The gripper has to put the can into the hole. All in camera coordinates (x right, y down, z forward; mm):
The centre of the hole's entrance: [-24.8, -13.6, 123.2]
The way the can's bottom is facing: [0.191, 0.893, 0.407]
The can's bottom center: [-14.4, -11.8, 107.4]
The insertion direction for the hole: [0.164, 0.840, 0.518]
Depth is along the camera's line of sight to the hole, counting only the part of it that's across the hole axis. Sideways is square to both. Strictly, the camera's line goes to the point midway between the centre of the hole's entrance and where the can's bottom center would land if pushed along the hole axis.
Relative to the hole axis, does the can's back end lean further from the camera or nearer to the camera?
Further

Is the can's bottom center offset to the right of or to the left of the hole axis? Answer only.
Right

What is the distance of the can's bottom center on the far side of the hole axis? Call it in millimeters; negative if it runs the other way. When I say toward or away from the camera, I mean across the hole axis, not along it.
-16.8
